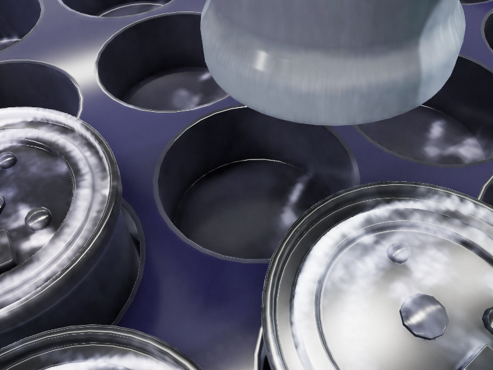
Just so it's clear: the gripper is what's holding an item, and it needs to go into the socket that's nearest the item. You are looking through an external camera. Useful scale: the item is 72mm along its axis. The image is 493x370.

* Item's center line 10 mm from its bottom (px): [328, 14]
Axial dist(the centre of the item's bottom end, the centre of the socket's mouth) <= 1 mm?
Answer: No
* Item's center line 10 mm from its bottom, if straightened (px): [329, 15]
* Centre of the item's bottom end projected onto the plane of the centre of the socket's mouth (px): [309, 159]
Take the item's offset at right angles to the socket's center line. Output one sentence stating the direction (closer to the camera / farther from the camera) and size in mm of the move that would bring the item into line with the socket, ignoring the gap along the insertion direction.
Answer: Move it 7.9 mm closer to the camera.
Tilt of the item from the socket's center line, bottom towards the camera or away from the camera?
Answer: Towards
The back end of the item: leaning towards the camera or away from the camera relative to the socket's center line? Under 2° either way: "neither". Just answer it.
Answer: Away
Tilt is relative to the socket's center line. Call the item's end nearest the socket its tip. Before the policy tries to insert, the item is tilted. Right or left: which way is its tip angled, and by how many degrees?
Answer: Right, 2 degrees
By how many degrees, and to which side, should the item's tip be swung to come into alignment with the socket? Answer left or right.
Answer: 2 degrees, left
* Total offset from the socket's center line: 21.2 mm
